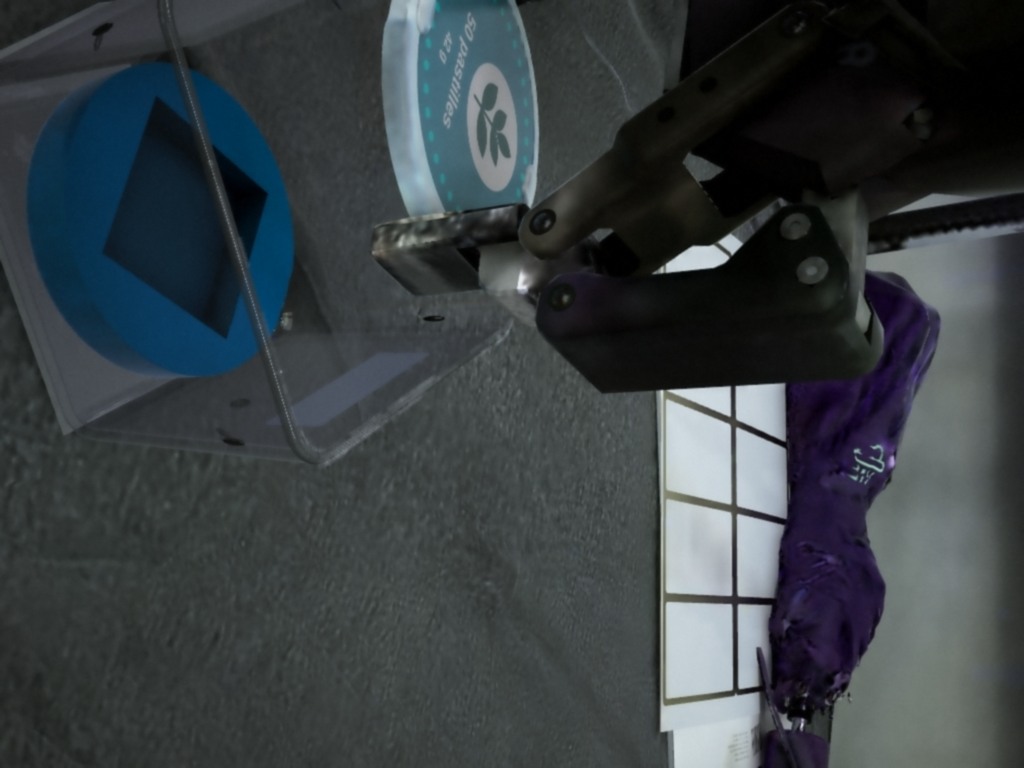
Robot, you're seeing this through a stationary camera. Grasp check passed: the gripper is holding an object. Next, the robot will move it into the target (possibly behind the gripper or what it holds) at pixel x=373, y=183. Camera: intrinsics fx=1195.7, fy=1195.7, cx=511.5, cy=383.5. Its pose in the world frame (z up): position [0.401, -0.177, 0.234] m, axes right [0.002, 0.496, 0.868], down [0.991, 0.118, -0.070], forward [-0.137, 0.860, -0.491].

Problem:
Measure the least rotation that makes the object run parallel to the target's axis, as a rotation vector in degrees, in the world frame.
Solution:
[7, -3, 0]
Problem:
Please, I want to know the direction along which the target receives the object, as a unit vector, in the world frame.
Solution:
[0.00, 0.00, -1.00]
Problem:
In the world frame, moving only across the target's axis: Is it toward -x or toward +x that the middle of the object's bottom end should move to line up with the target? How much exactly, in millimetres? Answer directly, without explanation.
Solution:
+x, 20.9 mm
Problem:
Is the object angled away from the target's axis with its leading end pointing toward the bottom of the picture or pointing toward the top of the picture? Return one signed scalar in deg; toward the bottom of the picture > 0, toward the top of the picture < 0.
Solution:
-6
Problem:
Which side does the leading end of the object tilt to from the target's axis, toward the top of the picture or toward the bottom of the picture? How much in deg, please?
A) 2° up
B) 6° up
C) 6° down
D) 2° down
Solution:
B
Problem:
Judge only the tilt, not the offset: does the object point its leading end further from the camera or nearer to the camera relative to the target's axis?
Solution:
nearer
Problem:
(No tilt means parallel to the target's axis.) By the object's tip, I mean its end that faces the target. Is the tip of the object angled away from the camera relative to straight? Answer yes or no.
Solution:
no
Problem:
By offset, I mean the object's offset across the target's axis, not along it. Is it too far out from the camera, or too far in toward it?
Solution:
Too far out from the camera, 24.2 mm.
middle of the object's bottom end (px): (460, 108)
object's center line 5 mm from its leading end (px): (480, 106)
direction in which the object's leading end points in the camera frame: [-0.92, 0.00, 0.38]
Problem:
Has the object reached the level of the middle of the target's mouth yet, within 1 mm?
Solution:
no
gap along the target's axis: 12.1 mm
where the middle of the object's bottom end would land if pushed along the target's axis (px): (417, 118)
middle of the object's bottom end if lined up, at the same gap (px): (417, 174)
